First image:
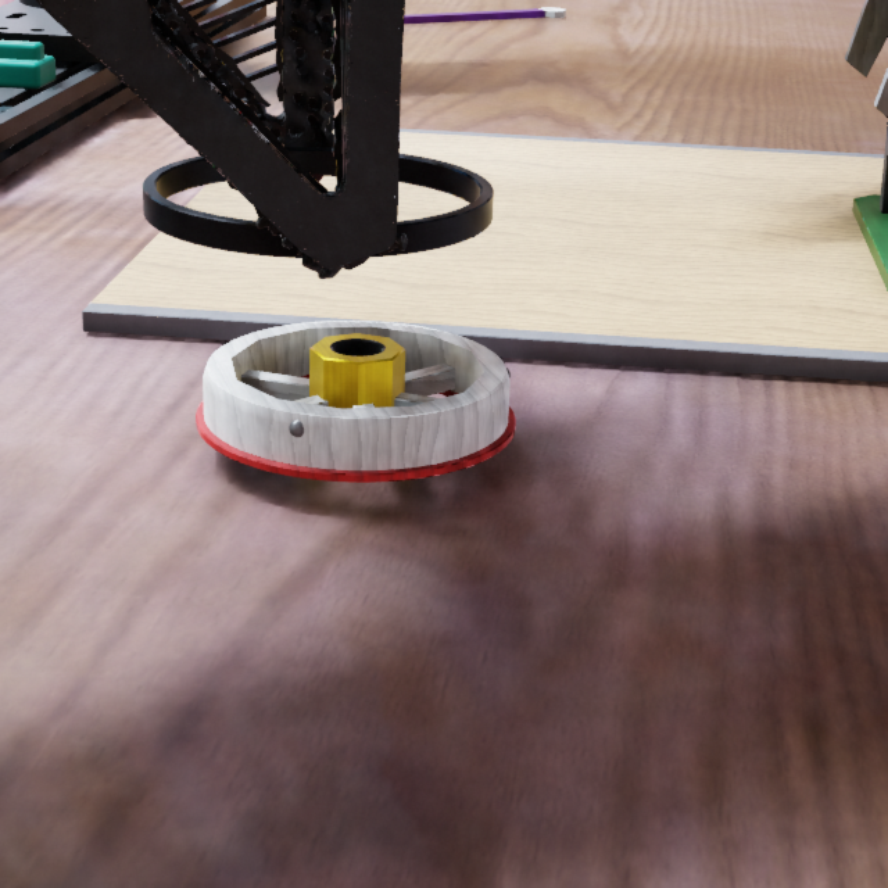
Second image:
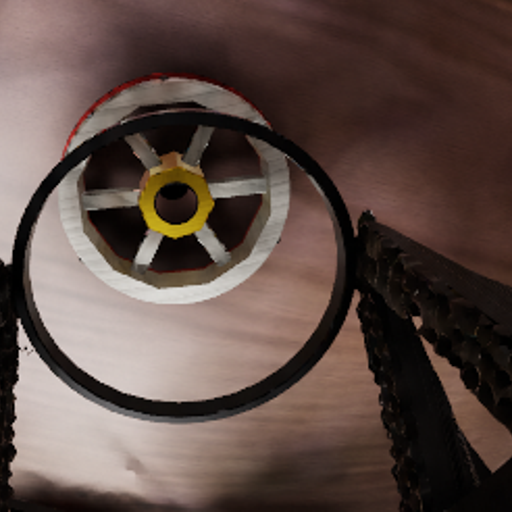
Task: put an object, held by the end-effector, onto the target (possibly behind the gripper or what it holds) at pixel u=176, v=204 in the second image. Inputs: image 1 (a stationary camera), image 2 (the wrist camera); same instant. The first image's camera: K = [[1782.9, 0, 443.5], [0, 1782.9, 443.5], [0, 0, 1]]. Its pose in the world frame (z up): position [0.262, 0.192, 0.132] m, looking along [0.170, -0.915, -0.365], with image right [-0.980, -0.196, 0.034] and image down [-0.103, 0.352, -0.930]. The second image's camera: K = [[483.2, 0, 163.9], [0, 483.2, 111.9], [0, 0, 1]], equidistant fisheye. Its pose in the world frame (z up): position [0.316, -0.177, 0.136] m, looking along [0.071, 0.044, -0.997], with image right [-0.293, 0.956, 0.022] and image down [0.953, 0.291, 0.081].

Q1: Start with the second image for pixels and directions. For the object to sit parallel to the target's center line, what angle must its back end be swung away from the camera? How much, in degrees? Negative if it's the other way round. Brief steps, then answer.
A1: Leading end at [186, 279]
10 mm back along its center line: [189, 300]
If it were straight, that would be at [189, 300]
The difference has a component of 0.1 px further from the camera
At about 4.53 px/mm, that's 0.1 / 4.53 = 0.0 mm
Its back end leans asin(0.0 / 10) = 0° that way
=> 0

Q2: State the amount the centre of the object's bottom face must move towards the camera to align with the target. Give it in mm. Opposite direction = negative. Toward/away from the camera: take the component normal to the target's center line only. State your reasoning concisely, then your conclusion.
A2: The second image: leading end at [186, 279], target at [176, 204]
The first image: leading end at [319, 212], target at [356, 347]
Let g be the gap along the axis, d the offset away from the second image's camera, and s the offset to the right in the second image
s ≈ -0.7 mm
In the second image it looks 16.1 mm out along the axis: 0.27 g + 0.96 d + 0.01 s = 16.1
In the first image it looks 27.8 mm out along the axis: 0.95 g - 0.07 d - 0.31 s = 27.8
Solving: g = 29.7 mm, d = 8.4 mm
=> +8.4

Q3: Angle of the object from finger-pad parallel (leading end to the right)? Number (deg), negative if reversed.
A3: 0
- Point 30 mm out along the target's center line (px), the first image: [359, 210]
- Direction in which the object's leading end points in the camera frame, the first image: [-0.03, 0.93, 0.36]
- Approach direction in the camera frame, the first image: [-0.03, 0.93, 0.36]
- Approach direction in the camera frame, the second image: [-0.02, -0.08, 1.00]
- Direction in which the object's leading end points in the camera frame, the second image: [-0.02, -0.08, 1.00]
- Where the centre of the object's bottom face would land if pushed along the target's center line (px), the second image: [178, 233]
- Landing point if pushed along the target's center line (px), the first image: [317, 348]
